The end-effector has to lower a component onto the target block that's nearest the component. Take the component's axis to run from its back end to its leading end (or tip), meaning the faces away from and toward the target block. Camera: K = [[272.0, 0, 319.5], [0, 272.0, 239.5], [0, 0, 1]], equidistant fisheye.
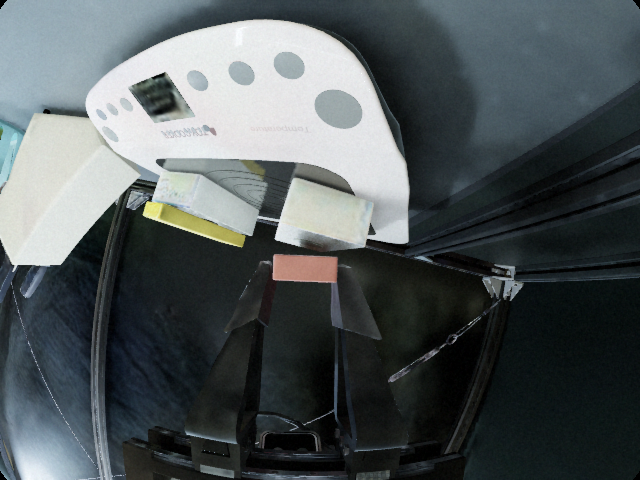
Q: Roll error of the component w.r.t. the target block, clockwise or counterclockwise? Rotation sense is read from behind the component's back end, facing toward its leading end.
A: Counterclockwise
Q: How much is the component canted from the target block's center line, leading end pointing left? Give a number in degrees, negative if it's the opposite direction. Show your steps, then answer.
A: Leading end at (305, 254)
10 mm back along its center line: (305, 274)
If it were straight, that would be at (301, 273)
The difference has a component of 3.9 px right
At about 1.93 px/mm, that's 3.9 / 1.93 = 2.0 mm
Its back end leans asin(2.0 / 10) = 12° that way, so its leading end points left
Answer: +12
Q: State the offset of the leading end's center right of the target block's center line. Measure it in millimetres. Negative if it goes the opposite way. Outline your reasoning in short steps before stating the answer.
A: Leading end at (305, 254), target block at (308, 244)
Gap along the axis ≈ 6.0 mm
Pushed straight on, it lands at (308, 243)
Its miss has a component of 0.0 px right
Scale that way ≈ 1.9 px/mm
Offset = 0.0 / 1.9 = 0.0 mm
Answer: 0.0
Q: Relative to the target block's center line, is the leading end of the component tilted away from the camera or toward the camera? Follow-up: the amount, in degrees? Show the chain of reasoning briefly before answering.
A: If it were straight, the component would be seen about 86° from end-on
It's seen about 90° from end-on
Its back end leans 90 - 86 = 4° away from the camera, so its leading end points toward the camera
Answer: 4° toward
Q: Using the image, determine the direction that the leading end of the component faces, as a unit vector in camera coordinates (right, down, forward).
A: [0.04, -1.00, 0.06]
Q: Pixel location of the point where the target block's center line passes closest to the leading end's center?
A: (305, 255)
